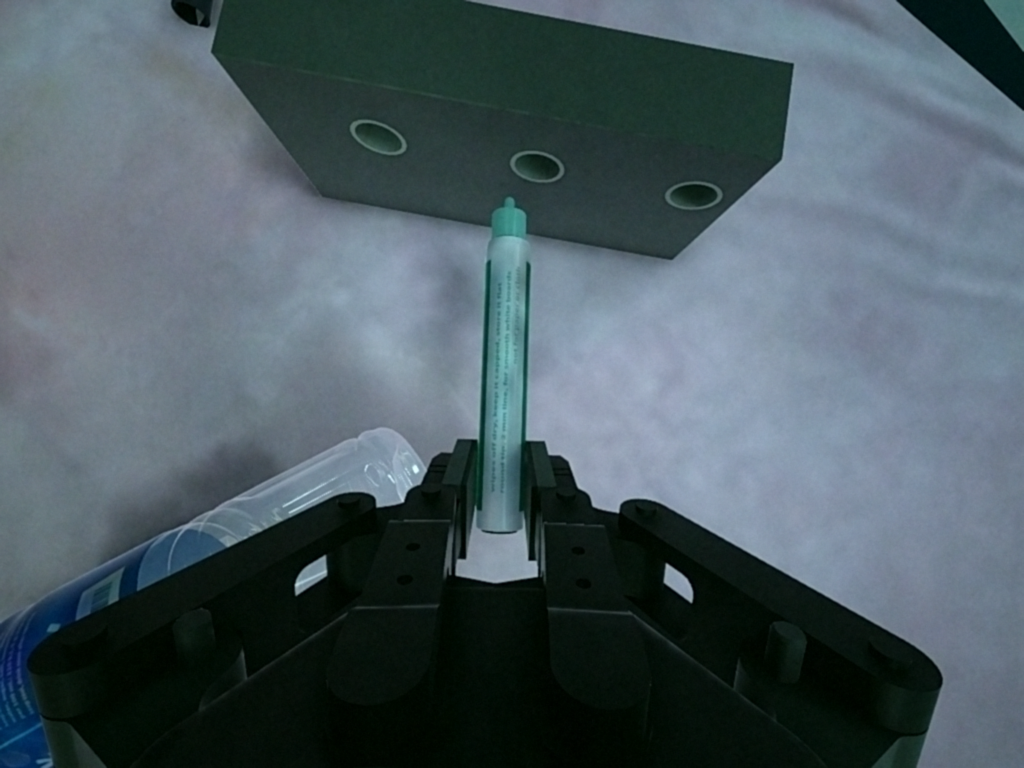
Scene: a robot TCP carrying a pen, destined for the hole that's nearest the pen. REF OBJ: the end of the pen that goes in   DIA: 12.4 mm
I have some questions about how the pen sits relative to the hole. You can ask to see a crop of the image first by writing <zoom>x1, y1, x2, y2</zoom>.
<zoom>400, 110, 610, 320</zoom>
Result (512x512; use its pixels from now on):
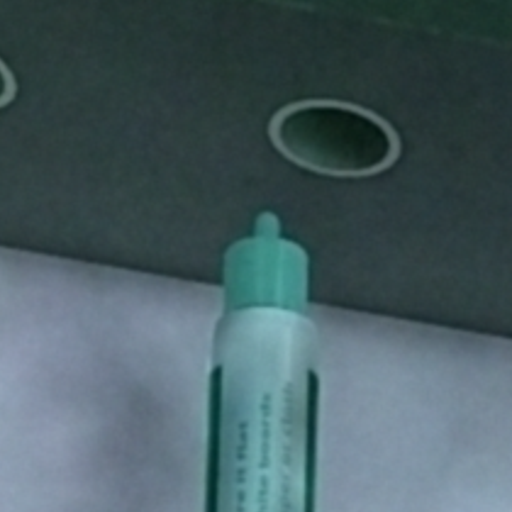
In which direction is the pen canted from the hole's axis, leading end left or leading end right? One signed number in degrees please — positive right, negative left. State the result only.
-8
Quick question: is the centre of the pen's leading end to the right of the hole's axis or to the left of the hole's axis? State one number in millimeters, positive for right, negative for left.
-8
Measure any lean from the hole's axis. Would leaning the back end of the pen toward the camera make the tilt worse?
Yes
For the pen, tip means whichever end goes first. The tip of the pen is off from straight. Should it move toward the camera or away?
toward
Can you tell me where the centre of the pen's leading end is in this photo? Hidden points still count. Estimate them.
[267, 214]
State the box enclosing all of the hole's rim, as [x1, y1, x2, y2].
[279, 106, 389, 170]
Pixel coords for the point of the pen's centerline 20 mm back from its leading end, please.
[263, 338]
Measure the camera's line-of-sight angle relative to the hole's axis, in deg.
60°
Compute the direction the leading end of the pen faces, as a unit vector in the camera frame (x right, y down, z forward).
[0.03, -0.99, 0.16]
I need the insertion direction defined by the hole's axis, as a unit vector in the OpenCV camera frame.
[0.17, -0.98, 0.09]
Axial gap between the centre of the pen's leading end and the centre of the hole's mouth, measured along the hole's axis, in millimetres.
13 mm
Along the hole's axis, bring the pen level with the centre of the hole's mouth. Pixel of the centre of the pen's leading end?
[282, 131]
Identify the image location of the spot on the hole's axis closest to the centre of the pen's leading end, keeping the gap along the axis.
[320, 222]
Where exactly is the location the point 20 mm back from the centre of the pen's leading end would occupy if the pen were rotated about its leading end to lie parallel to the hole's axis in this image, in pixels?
[244, 340]
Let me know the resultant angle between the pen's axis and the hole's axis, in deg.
9°
